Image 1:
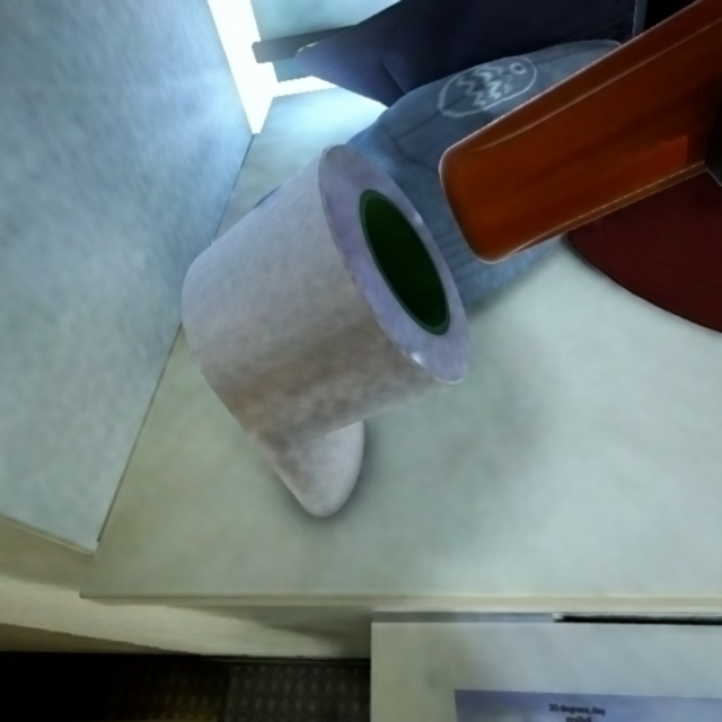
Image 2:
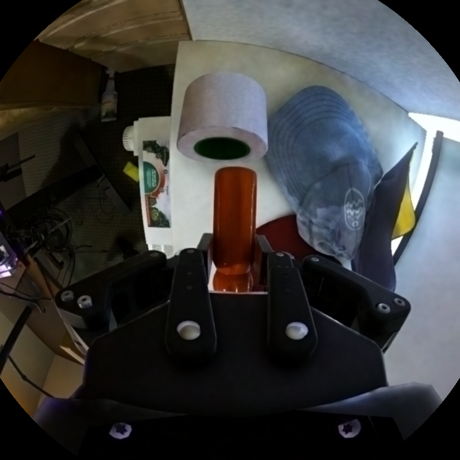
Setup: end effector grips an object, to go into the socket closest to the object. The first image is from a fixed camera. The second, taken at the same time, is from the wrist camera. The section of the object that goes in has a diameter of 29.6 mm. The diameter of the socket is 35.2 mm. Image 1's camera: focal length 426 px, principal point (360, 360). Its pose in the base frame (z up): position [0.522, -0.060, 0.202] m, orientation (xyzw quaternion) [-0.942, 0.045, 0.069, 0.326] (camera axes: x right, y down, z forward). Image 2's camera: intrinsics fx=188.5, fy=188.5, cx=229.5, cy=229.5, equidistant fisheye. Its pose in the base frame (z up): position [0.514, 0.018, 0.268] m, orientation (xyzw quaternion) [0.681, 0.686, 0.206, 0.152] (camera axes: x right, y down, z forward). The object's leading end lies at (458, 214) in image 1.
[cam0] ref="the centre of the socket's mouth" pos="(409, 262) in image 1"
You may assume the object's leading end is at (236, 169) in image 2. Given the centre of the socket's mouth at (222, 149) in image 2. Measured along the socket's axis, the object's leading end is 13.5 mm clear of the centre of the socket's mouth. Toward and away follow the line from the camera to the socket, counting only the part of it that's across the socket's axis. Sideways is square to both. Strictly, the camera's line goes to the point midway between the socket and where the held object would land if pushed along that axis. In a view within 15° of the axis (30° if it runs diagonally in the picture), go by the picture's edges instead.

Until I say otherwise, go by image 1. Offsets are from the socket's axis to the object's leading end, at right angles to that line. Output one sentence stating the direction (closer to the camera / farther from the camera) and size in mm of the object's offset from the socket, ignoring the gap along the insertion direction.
The object is 10.3 mm farther from the camera.

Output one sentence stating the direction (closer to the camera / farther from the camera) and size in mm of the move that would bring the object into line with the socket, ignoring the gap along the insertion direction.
Move it 10.3 mm closer to the camera.

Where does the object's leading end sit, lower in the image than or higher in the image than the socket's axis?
higher

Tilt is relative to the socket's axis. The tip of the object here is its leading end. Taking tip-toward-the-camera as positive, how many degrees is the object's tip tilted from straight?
4 degrees

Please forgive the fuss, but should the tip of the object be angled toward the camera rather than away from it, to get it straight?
No

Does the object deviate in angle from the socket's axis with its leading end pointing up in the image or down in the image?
up

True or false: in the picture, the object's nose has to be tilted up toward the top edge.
False
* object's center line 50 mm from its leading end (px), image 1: (695, 93)
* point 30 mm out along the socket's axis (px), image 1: (529, 192)
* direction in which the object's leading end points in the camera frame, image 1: [-0.84, 0.34, 0.42]
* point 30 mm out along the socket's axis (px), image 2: (219, 191)
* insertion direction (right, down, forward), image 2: [0.04, -1.00, 0.01]
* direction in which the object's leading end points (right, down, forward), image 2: [0.03, -0.99, -0.10]
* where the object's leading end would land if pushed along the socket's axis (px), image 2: (236, 152)
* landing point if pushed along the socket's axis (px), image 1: (412, 242)
